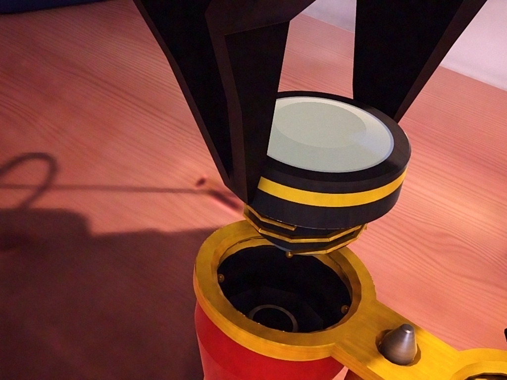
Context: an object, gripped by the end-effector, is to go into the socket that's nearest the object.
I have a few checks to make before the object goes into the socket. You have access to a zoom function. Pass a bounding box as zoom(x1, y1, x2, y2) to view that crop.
zoom(100, 50, 400, 350)
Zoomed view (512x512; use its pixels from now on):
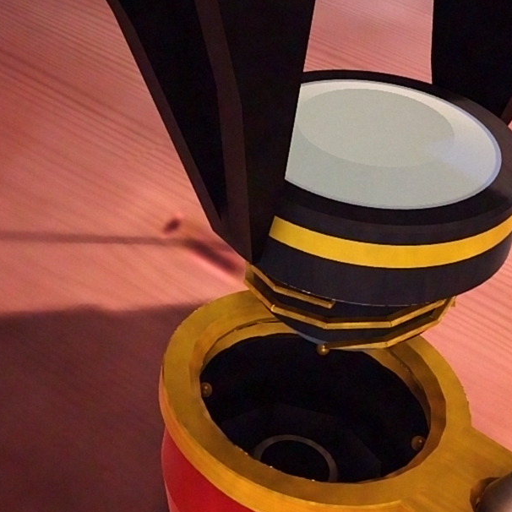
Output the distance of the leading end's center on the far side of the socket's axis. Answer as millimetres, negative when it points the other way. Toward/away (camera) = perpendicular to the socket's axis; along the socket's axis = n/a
18.9
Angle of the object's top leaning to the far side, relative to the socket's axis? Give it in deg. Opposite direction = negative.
-3
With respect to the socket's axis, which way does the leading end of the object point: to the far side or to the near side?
Far side
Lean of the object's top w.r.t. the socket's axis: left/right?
Left
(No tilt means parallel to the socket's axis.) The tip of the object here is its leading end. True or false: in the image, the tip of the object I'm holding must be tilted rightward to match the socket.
False
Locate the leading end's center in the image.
x=345, y=302
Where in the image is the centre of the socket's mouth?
x=318, y=382
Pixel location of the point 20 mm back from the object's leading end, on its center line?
x=360, y=213
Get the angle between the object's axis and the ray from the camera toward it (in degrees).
52
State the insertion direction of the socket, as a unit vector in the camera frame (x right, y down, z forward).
[-0.18, 0.82, 0.55]
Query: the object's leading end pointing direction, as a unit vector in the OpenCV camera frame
[-0.08, 0.81, 0.58]
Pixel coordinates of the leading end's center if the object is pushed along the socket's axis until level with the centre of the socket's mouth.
x=340, y=320
